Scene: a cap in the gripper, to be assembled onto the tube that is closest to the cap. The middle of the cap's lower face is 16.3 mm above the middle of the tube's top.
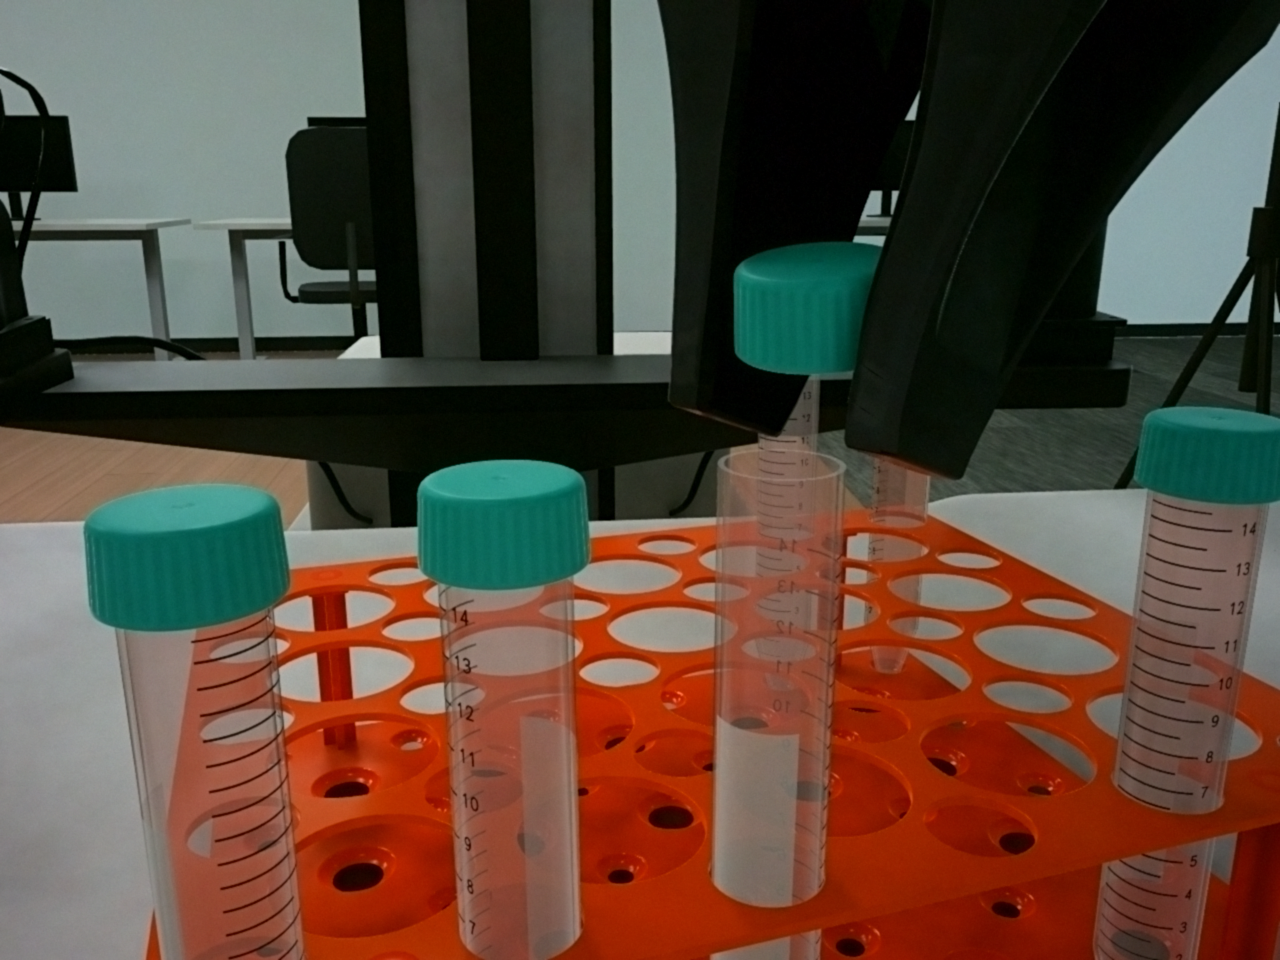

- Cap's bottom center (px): (820, 345)
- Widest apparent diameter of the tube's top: 127 px
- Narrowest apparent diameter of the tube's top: 31 px
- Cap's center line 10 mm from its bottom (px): (817, 265)
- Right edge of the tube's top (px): (846, 466)
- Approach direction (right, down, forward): [0.00, 0.96, 0.26]
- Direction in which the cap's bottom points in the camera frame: [0.10, 0.90, 0.42]
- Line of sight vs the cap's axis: 71°
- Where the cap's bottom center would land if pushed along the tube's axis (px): (815, 472)
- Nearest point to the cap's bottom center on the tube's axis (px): (785, 340)
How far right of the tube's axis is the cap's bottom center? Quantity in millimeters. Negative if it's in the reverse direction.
+4
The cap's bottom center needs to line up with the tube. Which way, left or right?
Left
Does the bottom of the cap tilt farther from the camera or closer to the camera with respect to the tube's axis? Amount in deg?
Farther, 11°
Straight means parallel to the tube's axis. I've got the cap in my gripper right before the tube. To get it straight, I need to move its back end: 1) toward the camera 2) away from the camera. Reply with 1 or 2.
2
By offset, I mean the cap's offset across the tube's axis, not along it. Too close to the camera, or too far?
Too close.
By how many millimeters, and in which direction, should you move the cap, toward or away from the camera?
4 mm away from the camera
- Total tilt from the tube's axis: 11°
